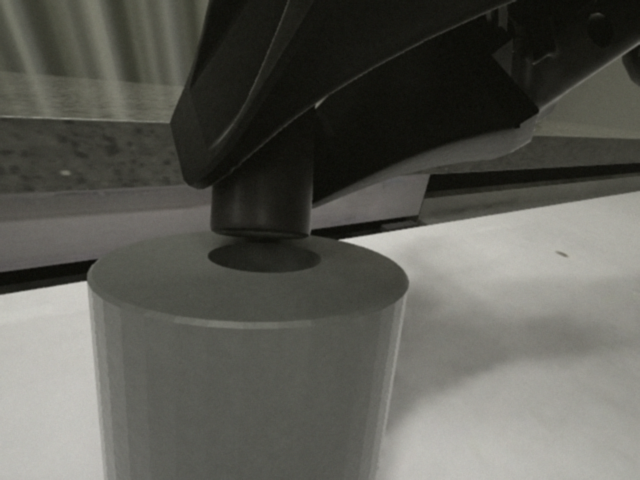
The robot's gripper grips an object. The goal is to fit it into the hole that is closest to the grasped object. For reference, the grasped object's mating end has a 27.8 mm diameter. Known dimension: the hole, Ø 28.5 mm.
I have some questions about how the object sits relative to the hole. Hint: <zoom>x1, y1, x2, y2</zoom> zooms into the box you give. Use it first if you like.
<zoom>180, 100, 370, 290</zoom>
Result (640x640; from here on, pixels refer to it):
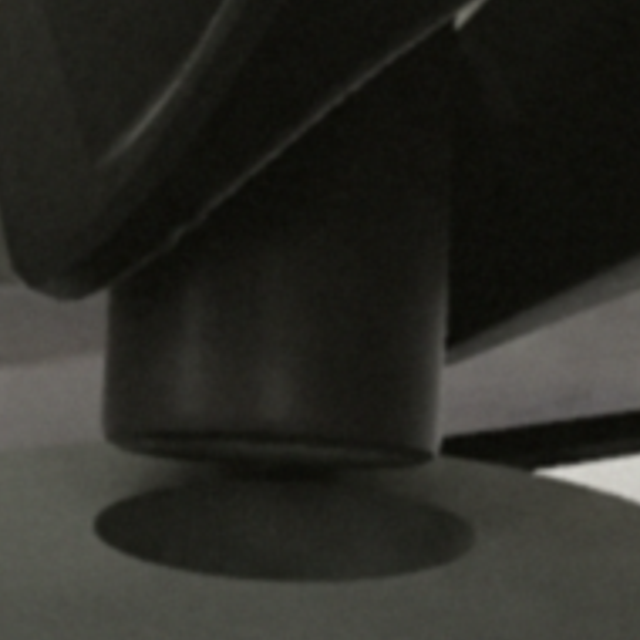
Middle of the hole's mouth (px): (292, 522)
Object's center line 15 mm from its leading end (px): (284, 283)
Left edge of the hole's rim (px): (97, 515)
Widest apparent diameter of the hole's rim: 382 px
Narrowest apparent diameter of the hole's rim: 100 px
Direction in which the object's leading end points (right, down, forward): [-0.04, 1.00, -0.07]
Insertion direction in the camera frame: [-0.09, 0.98, 0.20]
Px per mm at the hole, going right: 13.2
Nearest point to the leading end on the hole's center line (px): (294, 479)
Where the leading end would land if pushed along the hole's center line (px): (274, 497)
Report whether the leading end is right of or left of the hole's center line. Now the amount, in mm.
1.6 mm left
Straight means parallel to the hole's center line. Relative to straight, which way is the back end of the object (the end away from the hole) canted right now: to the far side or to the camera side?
Far side
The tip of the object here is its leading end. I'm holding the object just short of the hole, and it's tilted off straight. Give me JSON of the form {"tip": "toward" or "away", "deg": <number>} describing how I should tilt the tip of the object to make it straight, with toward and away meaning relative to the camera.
{"tip": "away", "deg": 16}
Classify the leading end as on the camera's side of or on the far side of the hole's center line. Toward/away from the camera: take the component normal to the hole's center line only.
Far side
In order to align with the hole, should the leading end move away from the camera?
No
